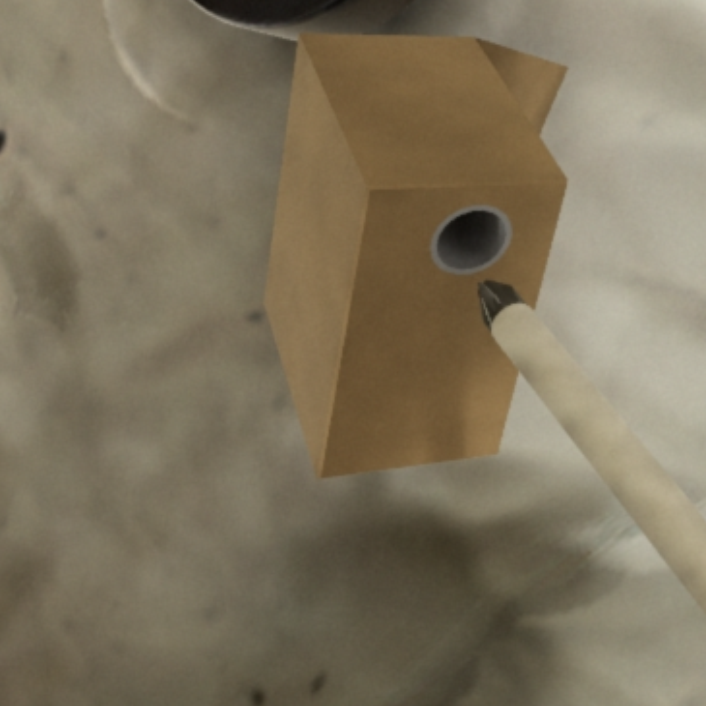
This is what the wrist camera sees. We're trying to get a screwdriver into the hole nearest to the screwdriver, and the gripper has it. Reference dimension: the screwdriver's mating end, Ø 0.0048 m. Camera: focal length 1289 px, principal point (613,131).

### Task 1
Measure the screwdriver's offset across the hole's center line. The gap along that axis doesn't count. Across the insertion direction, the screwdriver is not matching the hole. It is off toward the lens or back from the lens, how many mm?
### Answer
Toward the lens, 5.5 mm.

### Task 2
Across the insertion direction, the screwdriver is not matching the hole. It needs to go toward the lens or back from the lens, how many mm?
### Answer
Back from the lens, 5.5 mm.

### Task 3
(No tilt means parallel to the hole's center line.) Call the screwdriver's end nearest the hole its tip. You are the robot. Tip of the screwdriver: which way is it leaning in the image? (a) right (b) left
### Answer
b

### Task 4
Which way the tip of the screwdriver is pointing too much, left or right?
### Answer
It points too much to the left.

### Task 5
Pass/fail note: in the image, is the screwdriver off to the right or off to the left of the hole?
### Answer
Off to the left
